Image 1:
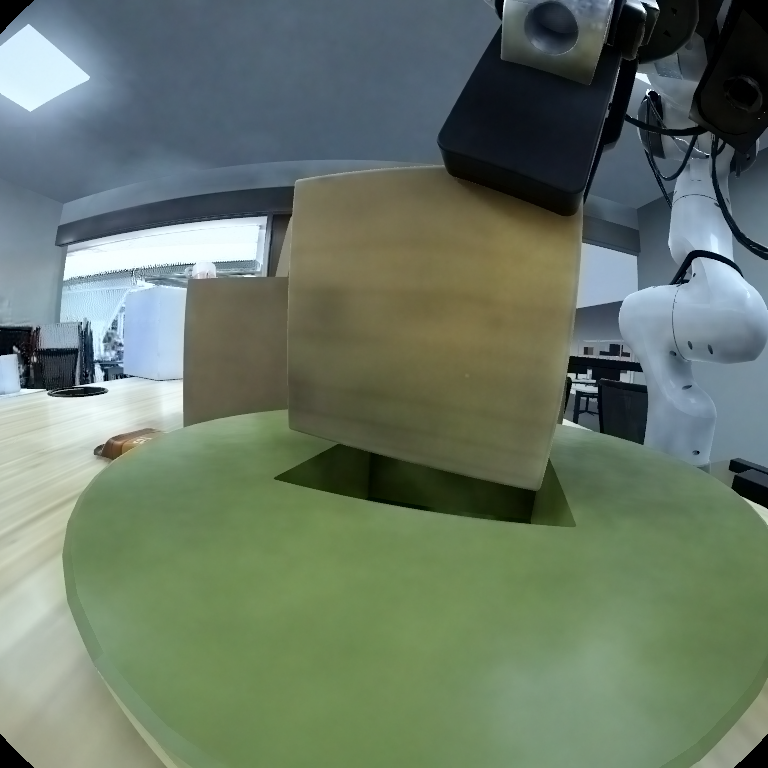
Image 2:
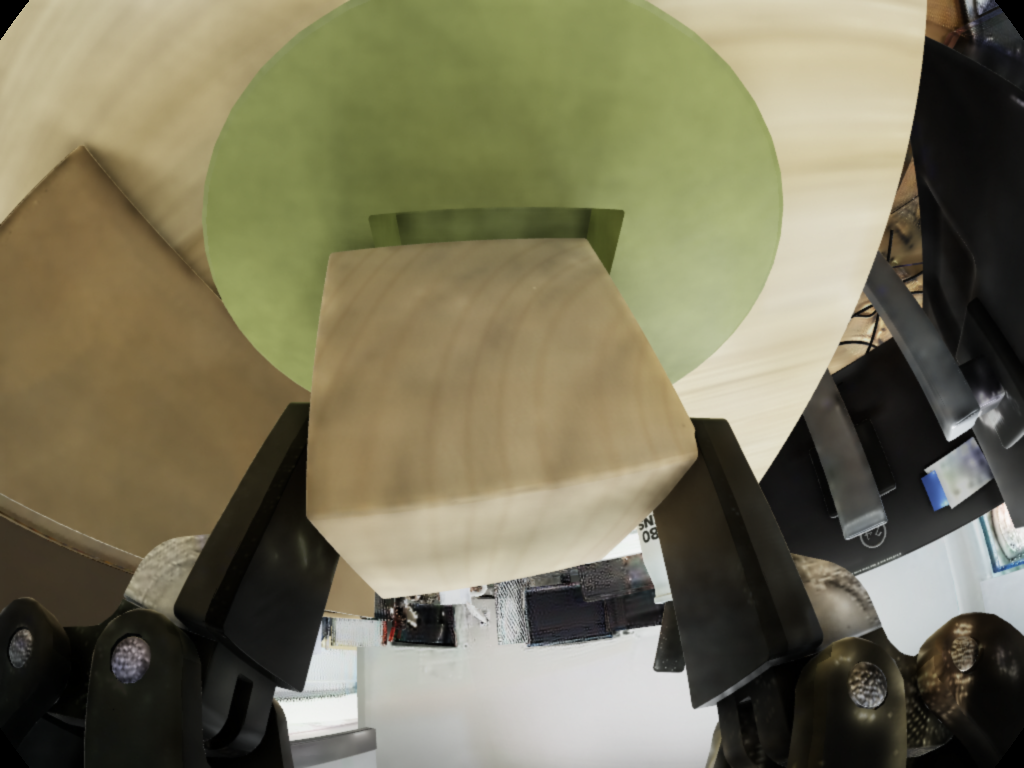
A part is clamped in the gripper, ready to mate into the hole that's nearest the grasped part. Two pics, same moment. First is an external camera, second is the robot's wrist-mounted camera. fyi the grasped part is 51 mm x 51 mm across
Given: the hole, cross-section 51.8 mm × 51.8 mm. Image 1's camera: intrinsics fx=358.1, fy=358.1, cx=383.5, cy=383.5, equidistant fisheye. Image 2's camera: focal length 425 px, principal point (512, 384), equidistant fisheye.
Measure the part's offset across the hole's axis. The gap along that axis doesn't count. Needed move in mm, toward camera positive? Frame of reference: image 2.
3 mm
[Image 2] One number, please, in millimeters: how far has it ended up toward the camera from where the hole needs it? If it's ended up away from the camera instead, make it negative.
-3 mm
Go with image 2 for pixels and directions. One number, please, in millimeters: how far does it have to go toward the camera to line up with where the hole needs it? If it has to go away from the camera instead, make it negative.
+3 mm
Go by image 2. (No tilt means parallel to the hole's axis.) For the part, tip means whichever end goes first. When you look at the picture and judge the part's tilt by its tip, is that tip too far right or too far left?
The tip is too far left.
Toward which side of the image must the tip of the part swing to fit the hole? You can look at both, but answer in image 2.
Right
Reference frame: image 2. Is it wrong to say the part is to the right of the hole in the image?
Yes
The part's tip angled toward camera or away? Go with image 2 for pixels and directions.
away
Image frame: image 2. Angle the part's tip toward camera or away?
toward
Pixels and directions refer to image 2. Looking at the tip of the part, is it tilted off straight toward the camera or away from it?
Away
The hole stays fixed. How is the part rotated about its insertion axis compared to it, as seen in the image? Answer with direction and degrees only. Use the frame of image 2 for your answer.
clockwise 5 degrees
